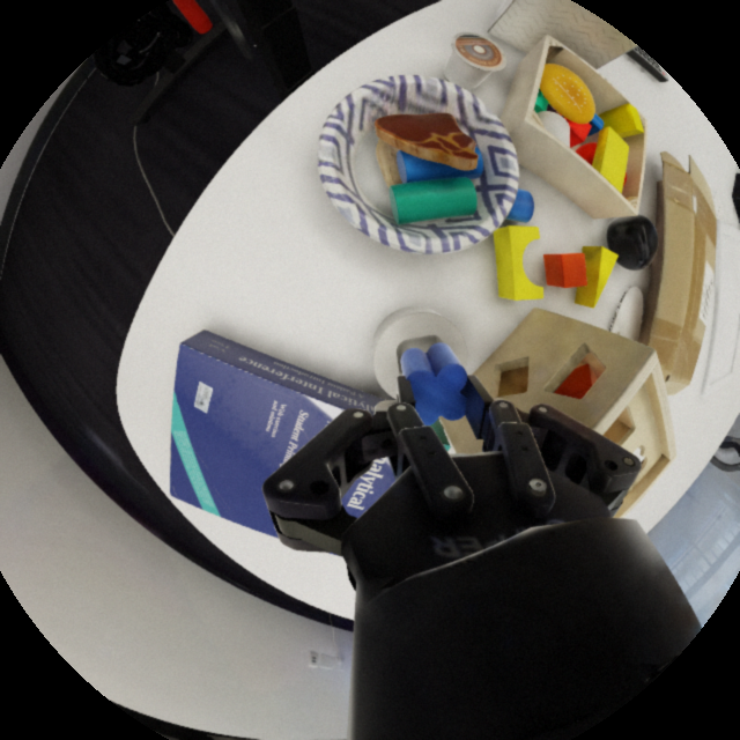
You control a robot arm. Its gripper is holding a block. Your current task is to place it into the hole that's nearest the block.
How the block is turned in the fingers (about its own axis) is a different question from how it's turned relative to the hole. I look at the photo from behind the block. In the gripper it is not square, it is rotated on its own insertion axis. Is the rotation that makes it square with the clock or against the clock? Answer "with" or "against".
with
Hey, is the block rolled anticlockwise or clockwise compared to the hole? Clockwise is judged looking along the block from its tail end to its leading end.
anticlockwise
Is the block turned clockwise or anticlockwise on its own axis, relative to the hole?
anticlockwise
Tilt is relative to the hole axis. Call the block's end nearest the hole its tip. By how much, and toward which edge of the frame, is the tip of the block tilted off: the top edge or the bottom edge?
2.1° toward the top edge
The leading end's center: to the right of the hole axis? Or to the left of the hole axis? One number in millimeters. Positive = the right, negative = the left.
0
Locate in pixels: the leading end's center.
(428, 370)
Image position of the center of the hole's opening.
(421, 360)
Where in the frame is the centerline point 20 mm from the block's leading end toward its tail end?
(433, 382)
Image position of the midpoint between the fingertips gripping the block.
(435, 389)
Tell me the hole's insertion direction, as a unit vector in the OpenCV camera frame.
[-0.03, -0.34, 0.94]
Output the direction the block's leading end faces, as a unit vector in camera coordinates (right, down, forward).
[0.04, -0.37, 0.93]
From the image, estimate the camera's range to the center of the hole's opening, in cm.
22.0 cm
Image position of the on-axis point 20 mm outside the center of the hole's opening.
(427, 369)
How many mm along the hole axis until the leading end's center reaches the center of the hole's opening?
21 mm
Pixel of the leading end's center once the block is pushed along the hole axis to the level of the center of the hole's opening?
(422, 360)
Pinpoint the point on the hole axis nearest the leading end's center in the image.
(427, 370)
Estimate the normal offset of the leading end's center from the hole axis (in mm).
1 mm
